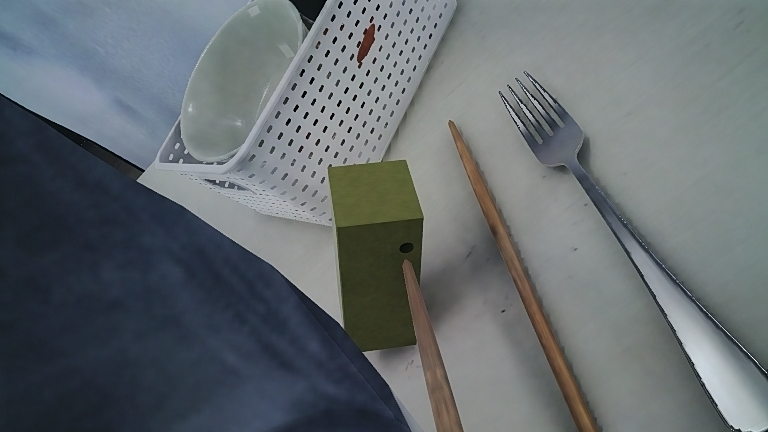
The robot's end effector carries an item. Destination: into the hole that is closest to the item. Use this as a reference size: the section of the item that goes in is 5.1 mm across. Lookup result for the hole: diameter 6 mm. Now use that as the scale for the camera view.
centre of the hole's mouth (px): (406, 247)
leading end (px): (405, 260)
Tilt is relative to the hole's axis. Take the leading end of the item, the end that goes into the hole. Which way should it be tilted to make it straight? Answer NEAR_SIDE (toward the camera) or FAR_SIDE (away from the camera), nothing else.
NEAR_SIDE
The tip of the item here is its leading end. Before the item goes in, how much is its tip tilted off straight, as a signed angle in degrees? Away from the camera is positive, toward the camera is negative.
+12°
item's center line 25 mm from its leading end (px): (416, 299)
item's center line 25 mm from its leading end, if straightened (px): (418, 309)
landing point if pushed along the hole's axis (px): (402, 245)
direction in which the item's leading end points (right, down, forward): [-0.11, -0.50, 0.86]
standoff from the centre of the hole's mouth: 8 mm
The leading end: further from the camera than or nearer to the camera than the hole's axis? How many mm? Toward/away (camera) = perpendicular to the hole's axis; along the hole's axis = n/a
2 mm nearer
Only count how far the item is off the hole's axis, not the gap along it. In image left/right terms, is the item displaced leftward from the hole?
Yes
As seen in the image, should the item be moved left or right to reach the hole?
Right
